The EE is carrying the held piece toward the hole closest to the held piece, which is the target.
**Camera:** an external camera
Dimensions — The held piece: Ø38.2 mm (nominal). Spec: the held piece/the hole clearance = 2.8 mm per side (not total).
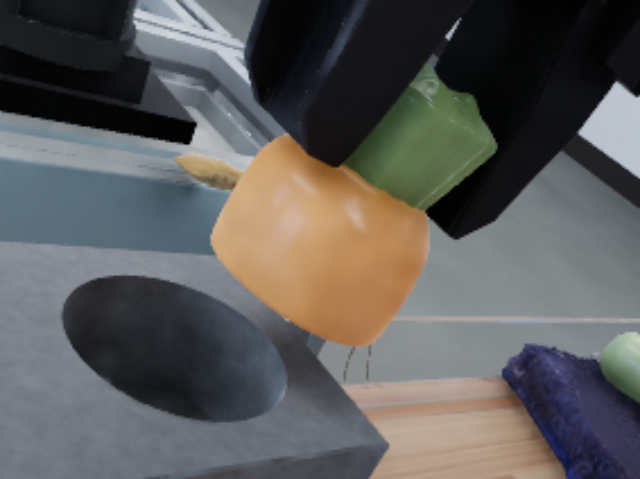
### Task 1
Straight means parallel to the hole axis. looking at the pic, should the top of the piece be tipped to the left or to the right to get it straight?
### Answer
left
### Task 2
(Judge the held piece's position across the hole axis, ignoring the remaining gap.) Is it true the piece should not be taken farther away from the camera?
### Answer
Yes
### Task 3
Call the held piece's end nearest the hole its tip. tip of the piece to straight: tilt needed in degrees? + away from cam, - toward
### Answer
+7.4°
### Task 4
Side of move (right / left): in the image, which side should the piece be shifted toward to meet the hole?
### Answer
Left
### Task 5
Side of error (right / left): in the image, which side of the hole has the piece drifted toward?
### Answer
Right
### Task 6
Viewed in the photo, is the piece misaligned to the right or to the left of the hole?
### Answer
Right
